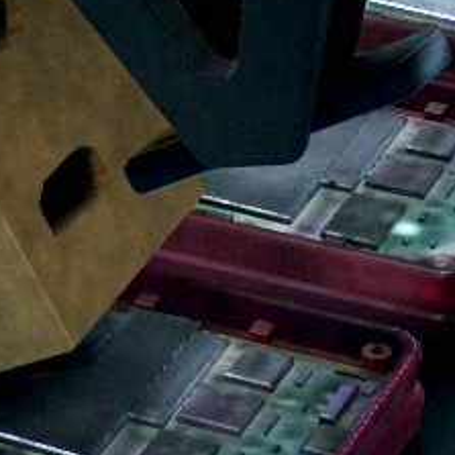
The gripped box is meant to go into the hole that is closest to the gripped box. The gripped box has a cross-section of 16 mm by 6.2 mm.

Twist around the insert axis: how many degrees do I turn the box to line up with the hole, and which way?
7°, counterclockwise

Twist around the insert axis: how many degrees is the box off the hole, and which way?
7°, clockwise

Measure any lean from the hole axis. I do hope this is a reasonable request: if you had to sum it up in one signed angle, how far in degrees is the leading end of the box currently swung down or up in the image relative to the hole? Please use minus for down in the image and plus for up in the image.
-2°

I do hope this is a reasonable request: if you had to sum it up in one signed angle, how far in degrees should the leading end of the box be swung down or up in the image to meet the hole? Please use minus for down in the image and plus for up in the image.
+2°

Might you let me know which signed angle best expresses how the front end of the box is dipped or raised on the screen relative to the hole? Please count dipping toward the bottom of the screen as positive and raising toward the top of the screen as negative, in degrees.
+2°

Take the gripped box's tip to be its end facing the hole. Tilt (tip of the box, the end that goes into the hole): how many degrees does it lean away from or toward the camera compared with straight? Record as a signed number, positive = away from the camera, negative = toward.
-3°

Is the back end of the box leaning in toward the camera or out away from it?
away

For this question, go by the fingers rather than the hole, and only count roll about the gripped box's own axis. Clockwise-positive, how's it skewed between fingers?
+7°

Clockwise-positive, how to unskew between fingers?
-7°

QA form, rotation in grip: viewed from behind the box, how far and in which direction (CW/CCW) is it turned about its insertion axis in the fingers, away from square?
7° CW
